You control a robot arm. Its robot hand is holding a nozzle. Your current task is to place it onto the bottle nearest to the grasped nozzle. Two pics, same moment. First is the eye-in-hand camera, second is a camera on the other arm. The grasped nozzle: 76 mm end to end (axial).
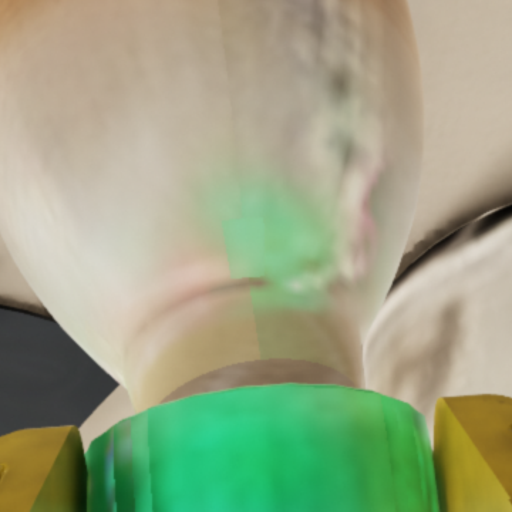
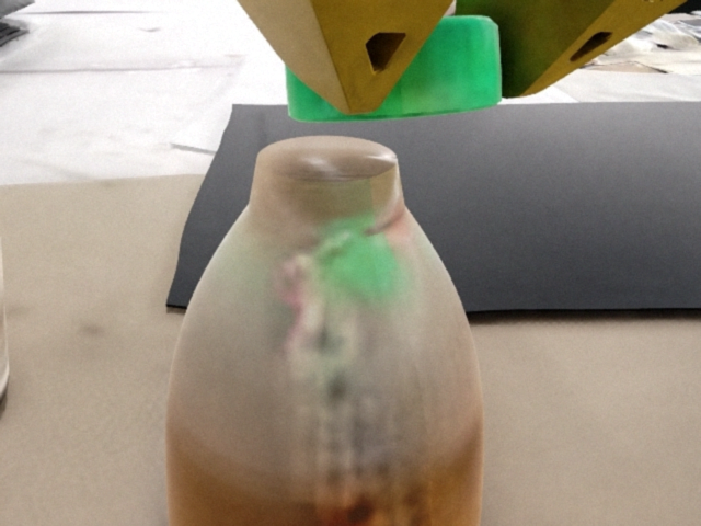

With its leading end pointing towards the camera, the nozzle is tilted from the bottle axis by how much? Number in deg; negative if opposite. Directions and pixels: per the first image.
12
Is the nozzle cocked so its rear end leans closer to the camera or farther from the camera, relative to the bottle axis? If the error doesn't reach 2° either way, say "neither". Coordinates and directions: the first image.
Farther
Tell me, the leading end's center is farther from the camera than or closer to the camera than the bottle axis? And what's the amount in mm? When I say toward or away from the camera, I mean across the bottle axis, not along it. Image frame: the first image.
14.7 mm closer
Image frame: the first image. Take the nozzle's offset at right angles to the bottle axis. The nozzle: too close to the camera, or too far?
Too close
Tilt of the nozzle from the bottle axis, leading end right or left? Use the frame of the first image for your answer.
Right
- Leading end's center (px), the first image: (256, 442)
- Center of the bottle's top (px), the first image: (254, 424)
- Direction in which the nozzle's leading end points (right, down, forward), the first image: [-0.10, -0.85, 0.52]
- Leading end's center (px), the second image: (394, 111)
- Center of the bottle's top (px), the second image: (327, 156)
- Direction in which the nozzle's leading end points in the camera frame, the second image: [0.07, 0.96, 0.27]
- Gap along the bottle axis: 10.9 mm
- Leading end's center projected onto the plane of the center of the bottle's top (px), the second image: (390, 179)
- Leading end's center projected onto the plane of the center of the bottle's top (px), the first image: (240, 347)
